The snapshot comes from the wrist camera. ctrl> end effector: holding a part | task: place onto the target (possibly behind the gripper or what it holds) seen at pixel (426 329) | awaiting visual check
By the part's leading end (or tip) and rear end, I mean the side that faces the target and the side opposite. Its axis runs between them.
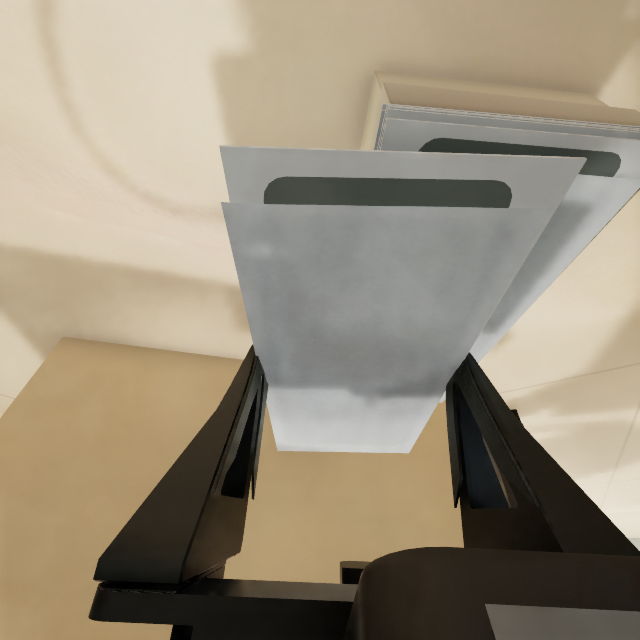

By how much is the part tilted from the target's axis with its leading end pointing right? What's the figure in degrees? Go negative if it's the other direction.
-1

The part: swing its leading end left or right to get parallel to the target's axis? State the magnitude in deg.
Right, 1°

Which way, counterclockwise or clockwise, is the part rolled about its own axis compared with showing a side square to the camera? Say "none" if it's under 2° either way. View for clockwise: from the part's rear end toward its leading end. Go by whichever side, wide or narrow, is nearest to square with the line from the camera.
Clockwise

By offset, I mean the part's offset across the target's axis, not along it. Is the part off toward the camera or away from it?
toward

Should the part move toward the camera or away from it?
away

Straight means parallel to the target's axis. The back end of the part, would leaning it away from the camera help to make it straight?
Yes

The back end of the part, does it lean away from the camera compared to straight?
No

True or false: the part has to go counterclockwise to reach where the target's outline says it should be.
False.

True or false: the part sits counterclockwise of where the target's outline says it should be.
True.
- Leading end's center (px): (358, 370)
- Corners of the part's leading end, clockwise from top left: (219, 144), (585, 157), (407, 450), (276, 447)
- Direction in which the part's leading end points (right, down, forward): [0.01, -0.73, 0.68]
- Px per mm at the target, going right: 2.1
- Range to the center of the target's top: 16.6 cm
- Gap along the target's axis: 26.3 mm
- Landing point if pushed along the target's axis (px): (354, 322)
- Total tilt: 5°
